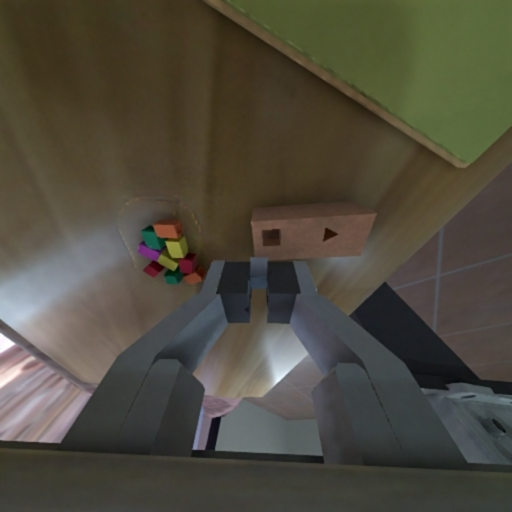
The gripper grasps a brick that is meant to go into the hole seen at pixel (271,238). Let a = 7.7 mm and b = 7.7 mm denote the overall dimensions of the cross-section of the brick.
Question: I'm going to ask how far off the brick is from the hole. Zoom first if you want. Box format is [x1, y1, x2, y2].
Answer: [210, 200, 310, 300]
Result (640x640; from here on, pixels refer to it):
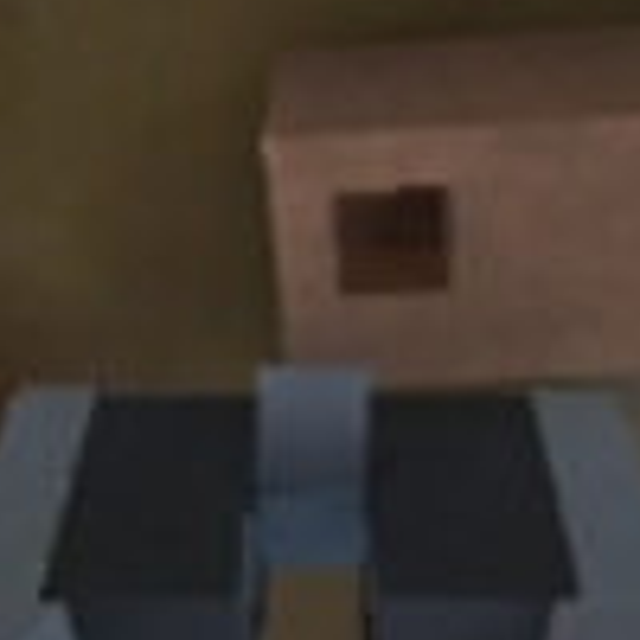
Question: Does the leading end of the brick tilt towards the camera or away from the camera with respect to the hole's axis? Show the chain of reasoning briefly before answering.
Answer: If it were straight, the brick would be seen about 37° from end-on
It's seen about 42° from end-on
Its rear end leans 42 - 37 = 5° away from the camera, so its leading end points towards the camera
Answer: Towards
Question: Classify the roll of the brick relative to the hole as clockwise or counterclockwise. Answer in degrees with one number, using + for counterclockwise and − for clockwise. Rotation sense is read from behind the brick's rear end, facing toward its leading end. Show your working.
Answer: Across its leading end, its midline runs from [260, 408] to [369, 407]
Matched to the hole, that would run from [260, 410] to [369, 405]
So it's rolled about 3° clockwise
Answer: -3
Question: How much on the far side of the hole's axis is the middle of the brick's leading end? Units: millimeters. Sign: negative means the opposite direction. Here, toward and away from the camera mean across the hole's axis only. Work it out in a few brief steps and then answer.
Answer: Leading end at [314, 408], hole at [392, 243]
Gap along the axis ≈ 6.9 mm
Pushed straight in, it lands at [315, 353]
Its miss has a component of 105.6 px away from the camera
Scale that way ≈ 11.66 px/mm
Offset = 105.6 / 11.66 = 9.1 mm
Answer: +9.1
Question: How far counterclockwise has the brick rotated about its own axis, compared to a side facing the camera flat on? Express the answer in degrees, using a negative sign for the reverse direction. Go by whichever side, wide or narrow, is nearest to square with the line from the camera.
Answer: +2
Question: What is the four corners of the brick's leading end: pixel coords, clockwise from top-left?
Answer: [257, 366], [370, 365], [368, 446], [262, 447]
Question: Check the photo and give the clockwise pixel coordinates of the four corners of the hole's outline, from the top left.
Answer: [330, 192], [453, 185], [451, 291], [337, 297]
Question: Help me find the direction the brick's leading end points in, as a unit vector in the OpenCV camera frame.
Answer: [0.03, -0.63, 0.77]
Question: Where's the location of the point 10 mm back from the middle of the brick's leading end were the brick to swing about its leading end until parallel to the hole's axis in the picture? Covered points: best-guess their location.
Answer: [312, 506]
